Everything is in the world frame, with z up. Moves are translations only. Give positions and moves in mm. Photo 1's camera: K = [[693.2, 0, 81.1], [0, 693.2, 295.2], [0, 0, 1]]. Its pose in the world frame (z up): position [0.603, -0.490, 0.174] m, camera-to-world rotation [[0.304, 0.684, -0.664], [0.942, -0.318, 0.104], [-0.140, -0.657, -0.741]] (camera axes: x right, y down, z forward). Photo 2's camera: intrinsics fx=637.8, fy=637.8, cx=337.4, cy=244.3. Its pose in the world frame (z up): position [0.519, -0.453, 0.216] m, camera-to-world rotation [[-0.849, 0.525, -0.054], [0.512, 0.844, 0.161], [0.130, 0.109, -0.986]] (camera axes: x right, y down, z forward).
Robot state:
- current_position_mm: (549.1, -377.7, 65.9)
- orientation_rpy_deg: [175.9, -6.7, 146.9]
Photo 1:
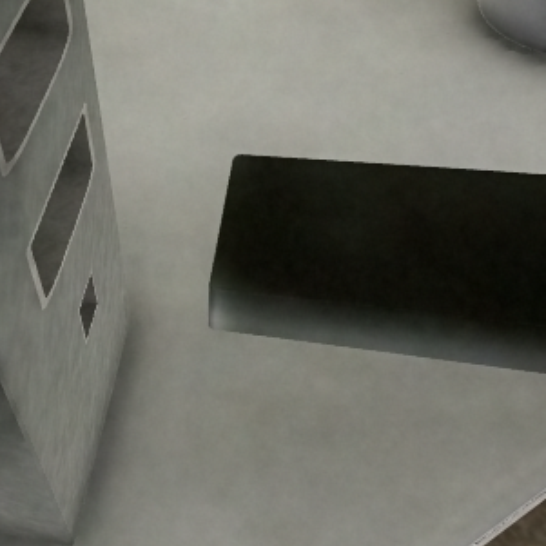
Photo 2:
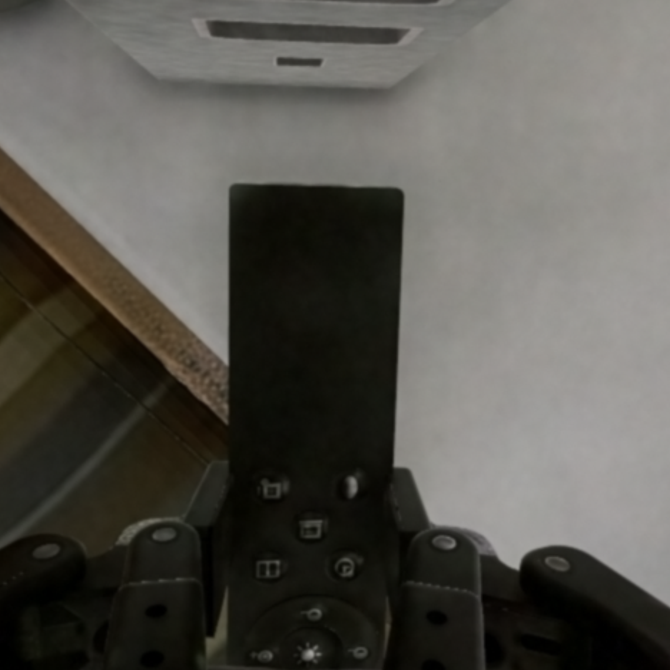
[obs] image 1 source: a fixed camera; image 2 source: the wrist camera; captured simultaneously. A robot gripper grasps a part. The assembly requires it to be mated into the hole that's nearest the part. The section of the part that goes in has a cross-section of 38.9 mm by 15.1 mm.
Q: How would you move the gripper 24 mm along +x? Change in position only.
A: (24.0, 0.0, 0.0)
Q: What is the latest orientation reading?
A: [175.9, -6.7, 146.9]
